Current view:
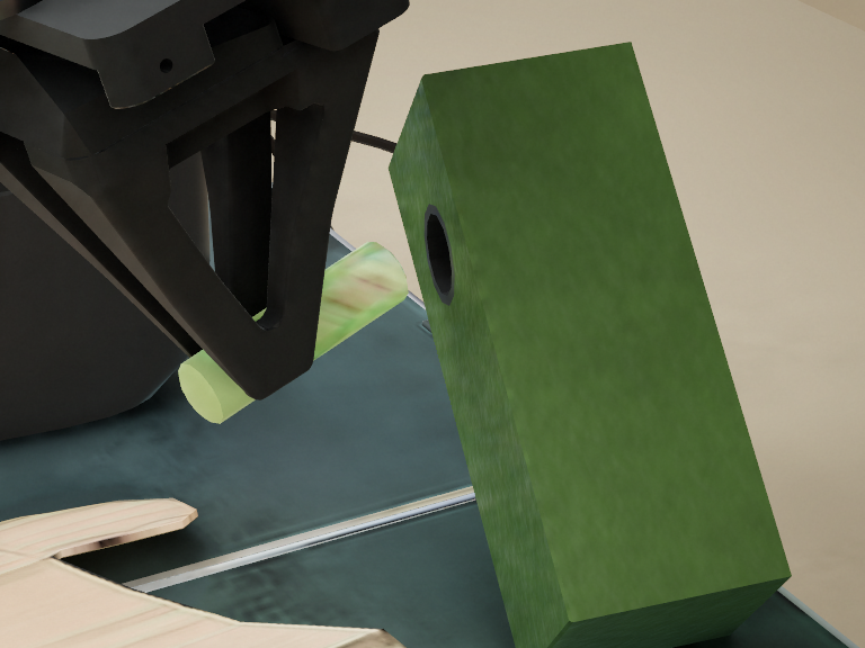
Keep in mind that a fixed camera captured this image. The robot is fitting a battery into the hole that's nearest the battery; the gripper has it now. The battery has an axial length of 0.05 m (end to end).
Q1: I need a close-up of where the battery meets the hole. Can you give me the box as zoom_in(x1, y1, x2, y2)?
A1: zoom_in(270, 130, 490, 350)
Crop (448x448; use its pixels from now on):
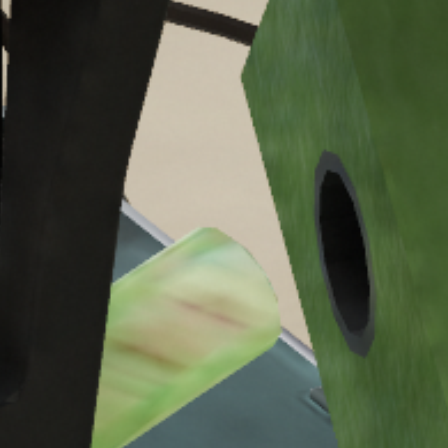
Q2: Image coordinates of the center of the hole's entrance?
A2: [344, 253]
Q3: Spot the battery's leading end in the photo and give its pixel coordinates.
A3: [243, 281]
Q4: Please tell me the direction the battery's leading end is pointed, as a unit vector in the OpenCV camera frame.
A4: [0.75, -0.51, 0.43]
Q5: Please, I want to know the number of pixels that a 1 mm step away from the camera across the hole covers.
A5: 2.5
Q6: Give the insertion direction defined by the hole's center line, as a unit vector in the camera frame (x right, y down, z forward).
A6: [0.96, -0.17, 0.24]
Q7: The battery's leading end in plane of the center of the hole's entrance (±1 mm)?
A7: no
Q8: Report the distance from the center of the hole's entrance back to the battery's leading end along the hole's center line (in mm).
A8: 9.6
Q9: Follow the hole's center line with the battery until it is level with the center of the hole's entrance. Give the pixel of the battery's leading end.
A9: [335, 265]
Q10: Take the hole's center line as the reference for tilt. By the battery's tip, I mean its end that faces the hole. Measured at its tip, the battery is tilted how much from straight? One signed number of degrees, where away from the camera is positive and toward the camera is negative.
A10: +14°
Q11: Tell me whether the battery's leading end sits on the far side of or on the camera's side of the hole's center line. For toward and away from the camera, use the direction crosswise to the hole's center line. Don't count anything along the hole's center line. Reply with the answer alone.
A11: far side
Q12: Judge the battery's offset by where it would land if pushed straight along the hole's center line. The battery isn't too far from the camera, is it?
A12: Yes, it is.
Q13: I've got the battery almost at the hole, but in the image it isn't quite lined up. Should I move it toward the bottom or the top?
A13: top
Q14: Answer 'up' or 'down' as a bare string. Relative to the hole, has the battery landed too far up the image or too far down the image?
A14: down
